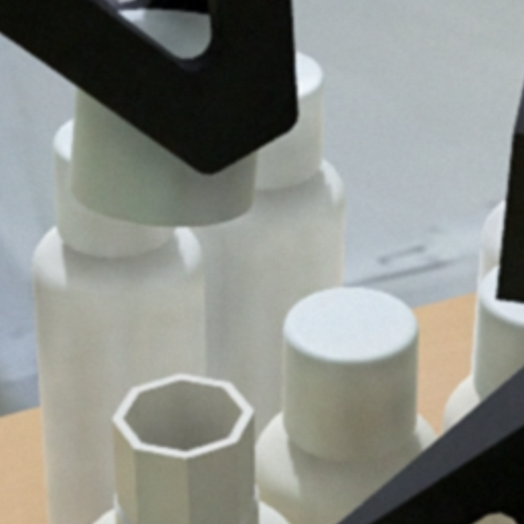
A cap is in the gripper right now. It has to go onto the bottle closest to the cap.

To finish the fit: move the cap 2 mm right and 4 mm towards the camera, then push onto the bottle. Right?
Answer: Not yet. Swing the cap's upper end 6° left and 12° towards the camera, pivoting on its lower end. Then make that move, and guide it straight on.
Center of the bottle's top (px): [183, 414]
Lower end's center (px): [161, 195]
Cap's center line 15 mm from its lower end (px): [170, 90]
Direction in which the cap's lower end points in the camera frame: [-0.11, 0.93, 0.34]
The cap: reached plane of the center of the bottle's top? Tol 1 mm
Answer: No
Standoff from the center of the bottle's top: 35 mm
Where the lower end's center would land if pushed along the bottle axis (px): [169, 400]
